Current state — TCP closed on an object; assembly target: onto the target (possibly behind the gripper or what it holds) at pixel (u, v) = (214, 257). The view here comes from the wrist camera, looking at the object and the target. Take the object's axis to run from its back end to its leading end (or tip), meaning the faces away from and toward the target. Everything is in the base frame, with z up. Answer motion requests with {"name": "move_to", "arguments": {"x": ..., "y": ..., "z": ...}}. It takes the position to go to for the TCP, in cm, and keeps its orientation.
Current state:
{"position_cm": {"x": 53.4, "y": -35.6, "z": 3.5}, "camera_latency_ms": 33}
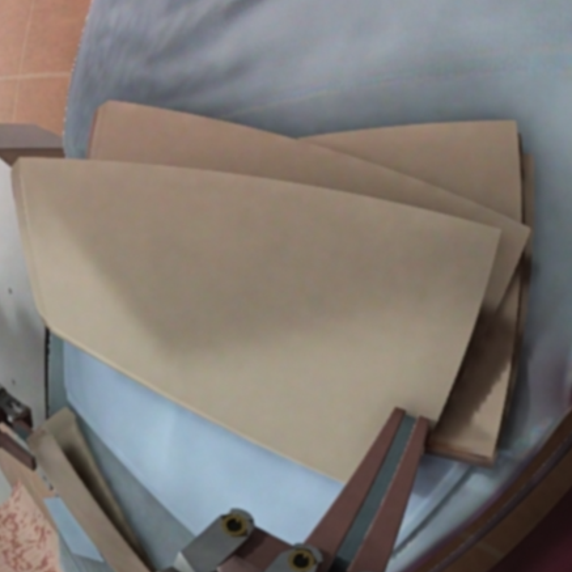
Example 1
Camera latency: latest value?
33 ms
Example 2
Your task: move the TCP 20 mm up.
{"name": "move_to", "arguments": {"x": 53.4, "y": -35.6, "z": 5.5}}
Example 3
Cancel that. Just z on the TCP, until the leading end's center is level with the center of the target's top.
{"name": "move_to", "arguments": {"x": 53.4, "y": -35.6, "z": 0.9}}
